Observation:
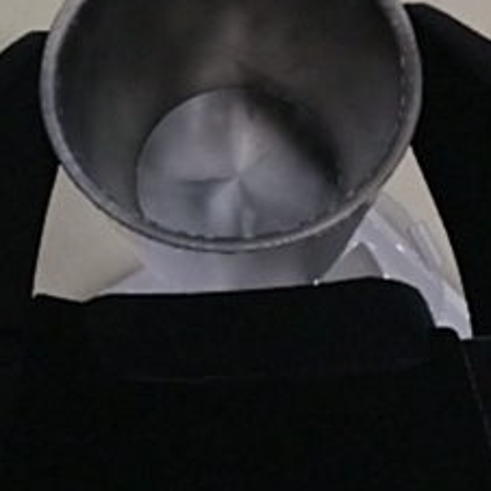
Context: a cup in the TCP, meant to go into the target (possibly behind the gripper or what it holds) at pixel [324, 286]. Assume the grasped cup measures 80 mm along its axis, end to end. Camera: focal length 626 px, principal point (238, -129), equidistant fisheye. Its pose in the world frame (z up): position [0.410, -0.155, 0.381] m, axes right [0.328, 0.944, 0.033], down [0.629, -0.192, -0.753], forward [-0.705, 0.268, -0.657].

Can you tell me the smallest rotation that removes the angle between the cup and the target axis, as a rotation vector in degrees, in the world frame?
[-4, -1, 0]
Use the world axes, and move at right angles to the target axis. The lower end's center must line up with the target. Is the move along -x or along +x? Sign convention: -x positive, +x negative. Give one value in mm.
-31
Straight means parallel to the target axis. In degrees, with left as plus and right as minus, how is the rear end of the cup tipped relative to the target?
+3°
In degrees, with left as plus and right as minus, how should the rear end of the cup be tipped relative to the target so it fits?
-3°
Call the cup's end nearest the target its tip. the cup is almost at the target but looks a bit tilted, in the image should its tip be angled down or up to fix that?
its tip should be angled down.
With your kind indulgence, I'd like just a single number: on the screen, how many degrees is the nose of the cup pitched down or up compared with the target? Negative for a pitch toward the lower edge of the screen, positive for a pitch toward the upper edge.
+3°
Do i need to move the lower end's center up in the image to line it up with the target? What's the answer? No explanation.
no
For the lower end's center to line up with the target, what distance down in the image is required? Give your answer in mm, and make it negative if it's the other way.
23
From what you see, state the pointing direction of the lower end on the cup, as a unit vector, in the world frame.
[-0.03, 0.07, -1.00]
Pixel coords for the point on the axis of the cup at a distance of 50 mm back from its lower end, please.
(234, 125)
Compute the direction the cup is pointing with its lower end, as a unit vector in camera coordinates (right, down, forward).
[0.02, 0.72, 0.69]
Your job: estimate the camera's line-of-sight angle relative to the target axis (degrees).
14°
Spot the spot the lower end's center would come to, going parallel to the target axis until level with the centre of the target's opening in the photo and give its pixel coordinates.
(235, 223)
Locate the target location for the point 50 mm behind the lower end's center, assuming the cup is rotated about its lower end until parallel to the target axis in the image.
(246, 115)
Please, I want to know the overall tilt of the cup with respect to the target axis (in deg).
4°
